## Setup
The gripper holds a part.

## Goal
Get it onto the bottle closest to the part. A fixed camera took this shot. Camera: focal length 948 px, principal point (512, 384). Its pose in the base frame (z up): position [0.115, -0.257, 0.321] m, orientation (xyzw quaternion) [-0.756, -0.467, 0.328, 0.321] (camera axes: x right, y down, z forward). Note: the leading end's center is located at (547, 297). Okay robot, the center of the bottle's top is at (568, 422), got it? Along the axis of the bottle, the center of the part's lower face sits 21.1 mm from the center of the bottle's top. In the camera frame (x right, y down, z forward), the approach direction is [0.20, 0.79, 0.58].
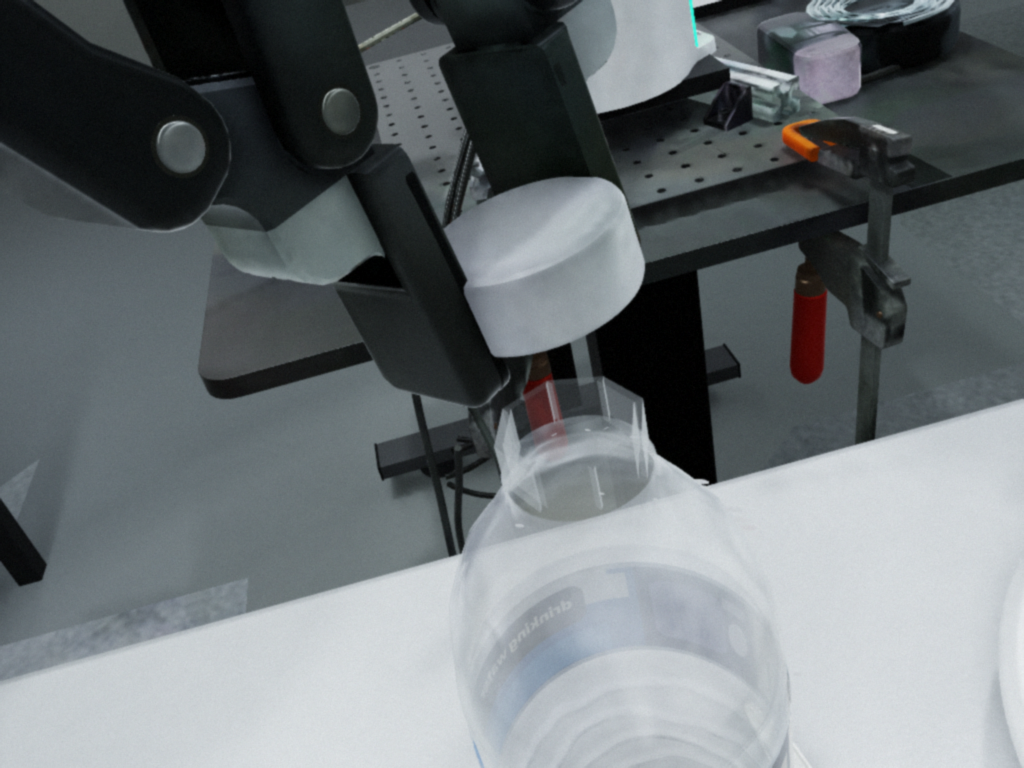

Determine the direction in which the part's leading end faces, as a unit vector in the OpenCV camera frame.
[0.34, 0.78, 0.53]
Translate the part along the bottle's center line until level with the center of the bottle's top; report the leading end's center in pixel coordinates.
(570, 411)
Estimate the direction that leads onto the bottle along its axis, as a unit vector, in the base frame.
[0.00, 0.00, -1.00]
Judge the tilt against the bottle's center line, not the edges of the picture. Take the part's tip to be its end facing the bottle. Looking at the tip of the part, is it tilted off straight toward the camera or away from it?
Toward
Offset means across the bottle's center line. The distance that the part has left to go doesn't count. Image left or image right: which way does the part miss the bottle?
Image right
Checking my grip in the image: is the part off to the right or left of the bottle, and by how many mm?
Right, 1 mm
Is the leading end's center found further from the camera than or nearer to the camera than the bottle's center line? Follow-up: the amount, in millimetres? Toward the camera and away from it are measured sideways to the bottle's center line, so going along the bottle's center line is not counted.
Further, 3 mm
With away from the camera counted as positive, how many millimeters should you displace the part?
-3 mm
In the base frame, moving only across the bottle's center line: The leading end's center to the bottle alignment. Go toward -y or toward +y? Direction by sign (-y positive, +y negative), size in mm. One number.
1
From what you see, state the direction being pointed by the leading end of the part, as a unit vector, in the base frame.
[0.08, 0.13, -0.99]
